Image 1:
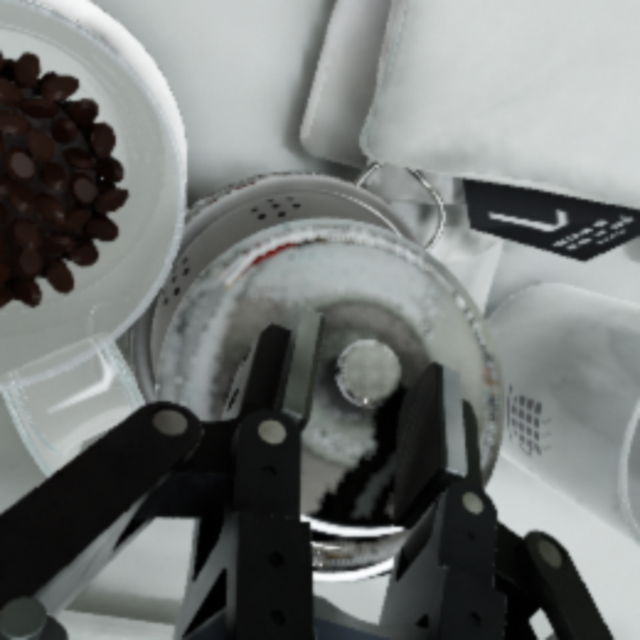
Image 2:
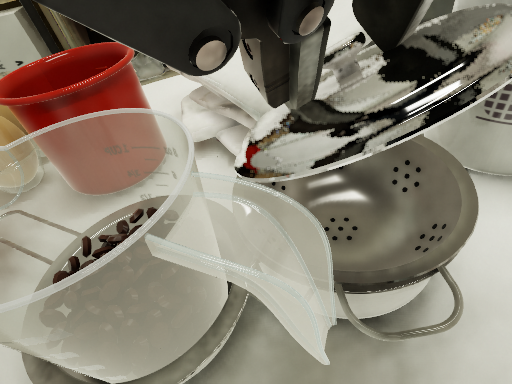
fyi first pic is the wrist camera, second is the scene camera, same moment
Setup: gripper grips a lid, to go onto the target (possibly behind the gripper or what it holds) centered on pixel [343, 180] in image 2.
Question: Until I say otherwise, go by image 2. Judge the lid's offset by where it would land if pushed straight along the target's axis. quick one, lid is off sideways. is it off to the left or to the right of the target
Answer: to the right
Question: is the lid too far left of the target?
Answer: no
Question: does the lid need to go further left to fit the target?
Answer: yes
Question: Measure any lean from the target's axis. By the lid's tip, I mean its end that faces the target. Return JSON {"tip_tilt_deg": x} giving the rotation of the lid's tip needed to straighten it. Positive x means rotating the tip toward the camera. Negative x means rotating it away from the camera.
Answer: {"tip_tilt_deg": -12}
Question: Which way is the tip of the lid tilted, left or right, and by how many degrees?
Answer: Right, 25 degrees
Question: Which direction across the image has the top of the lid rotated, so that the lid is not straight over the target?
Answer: Left
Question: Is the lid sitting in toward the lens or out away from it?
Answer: in
